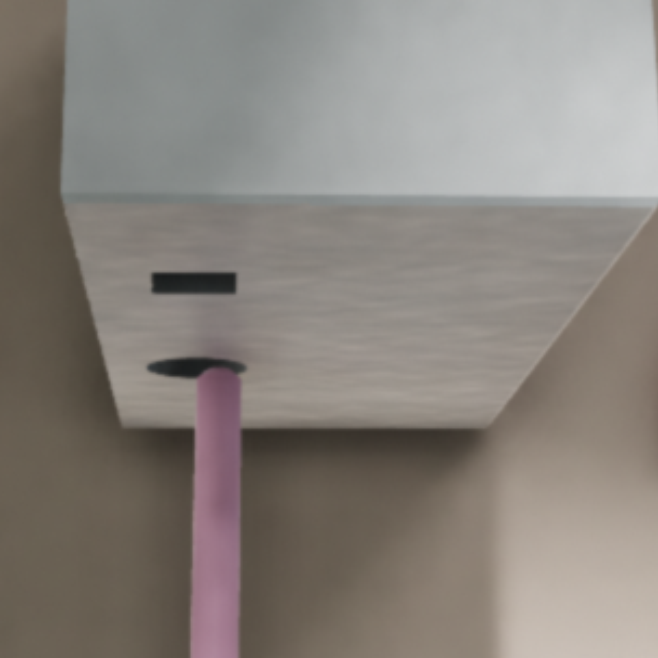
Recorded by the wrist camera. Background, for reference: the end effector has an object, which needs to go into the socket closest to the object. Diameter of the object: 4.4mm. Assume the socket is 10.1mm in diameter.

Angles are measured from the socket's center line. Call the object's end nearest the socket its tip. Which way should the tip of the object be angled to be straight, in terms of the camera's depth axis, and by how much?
Toward the camera, 10°

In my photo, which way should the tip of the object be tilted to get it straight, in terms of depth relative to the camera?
Toward the camera

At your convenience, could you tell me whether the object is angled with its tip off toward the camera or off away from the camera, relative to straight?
Away

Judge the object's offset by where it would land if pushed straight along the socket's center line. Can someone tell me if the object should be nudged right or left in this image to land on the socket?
It should be nudged left.

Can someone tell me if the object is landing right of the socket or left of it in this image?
It's landing right of it.

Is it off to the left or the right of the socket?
right

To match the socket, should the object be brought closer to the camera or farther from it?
Farther
